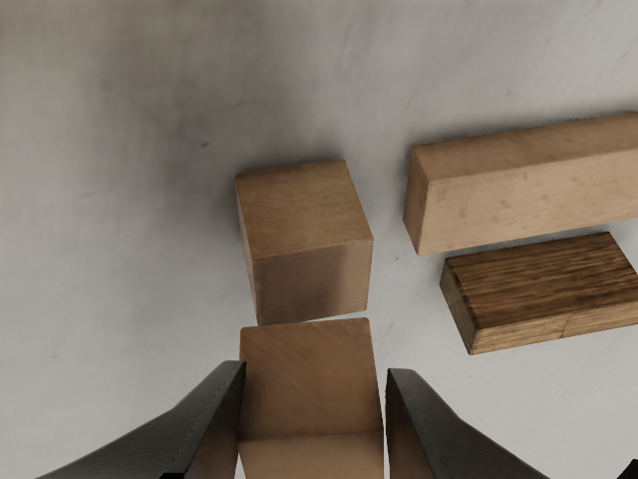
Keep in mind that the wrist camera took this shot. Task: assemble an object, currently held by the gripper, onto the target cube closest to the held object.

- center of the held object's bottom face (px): x=309, y=360
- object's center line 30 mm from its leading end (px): x=314, y=473
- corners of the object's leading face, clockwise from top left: x=239, y=325, x=368, y=315, x=370, y=391, x=256, y=400
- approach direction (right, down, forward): [-0.22, -0.73, 0.65]
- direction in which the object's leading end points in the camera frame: [-0.05, -0.67, 0.74]
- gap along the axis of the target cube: 17 mm
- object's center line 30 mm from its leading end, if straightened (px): x=337, y=477
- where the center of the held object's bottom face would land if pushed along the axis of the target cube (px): x=295, y=306
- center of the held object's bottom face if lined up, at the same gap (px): x=328, y=342
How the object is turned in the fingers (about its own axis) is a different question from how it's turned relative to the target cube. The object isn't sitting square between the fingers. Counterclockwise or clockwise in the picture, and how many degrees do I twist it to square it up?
Clockwise, 5°
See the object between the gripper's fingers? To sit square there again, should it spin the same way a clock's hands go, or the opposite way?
It should spin the same way as a clock's hands, by 5°.
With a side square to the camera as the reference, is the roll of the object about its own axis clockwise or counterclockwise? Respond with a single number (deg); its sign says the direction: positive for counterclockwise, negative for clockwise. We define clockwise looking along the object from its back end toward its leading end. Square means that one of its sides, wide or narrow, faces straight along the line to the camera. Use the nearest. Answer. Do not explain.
3
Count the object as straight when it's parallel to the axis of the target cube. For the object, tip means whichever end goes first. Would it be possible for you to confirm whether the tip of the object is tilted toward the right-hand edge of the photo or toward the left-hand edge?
It is tilted toward the right-hand edge.
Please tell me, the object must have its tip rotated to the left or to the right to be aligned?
To the left.
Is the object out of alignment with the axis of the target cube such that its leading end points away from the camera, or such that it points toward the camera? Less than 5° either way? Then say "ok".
away
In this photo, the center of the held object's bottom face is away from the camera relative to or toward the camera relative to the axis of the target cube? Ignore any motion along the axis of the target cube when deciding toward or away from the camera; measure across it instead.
away
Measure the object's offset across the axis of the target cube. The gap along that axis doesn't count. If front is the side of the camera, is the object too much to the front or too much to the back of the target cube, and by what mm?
Too much to the back, 6 mm.
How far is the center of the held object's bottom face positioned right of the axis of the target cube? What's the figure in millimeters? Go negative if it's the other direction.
-6
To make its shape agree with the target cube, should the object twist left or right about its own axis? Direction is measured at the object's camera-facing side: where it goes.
right
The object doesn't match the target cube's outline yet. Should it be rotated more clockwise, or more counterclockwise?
It should be rotated more clockwise.
